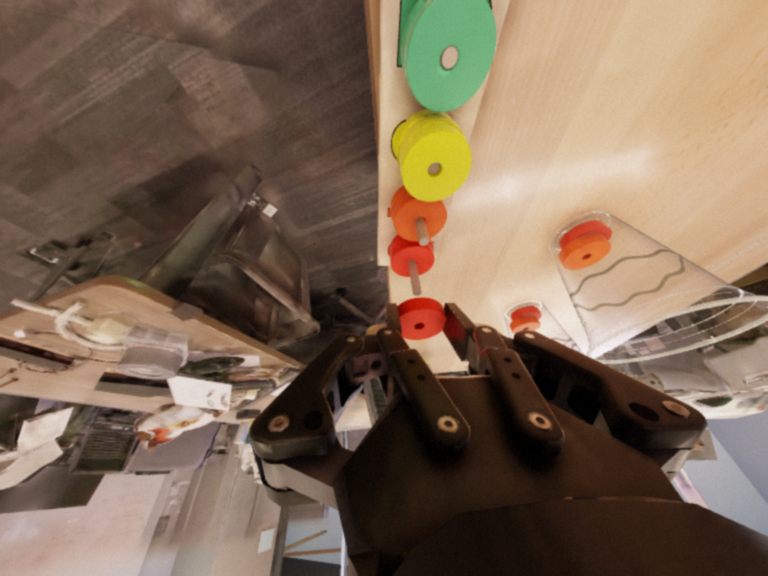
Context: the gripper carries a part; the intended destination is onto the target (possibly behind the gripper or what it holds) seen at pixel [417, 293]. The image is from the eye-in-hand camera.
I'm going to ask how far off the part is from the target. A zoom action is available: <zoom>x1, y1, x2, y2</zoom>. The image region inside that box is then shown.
<zoom>360, 270, 460, 370</zoom>
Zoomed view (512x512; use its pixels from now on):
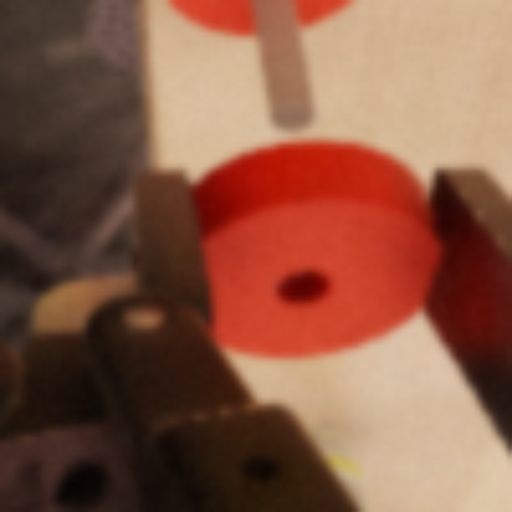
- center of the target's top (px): (294, 120)
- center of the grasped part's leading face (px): (296, 226)
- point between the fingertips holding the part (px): (301, 232)
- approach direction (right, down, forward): [-0.06, -0.79, 0.61]
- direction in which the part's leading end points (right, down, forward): [-0.05, -0.72, 0.70]
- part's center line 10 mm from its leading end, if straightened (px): (307, 289)
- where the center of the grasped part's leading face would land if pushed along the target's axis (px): (280, 131)
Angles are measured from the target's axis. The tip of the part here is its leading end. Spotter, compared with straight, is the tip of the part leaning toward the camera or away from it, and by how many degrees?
Away from the camera, 7°
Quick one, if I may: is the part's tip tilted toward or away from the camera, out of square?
Away
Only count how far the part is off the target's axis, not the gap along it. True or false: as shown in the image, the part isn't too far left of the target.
False
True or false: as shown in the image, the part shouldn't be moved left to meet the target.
True
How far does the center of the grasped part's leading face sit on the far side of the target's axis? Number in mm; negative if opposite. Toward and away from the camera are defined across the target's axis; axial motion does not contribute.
+2.3
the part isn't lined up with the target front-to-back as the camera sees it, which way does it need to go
forward, toward the camera
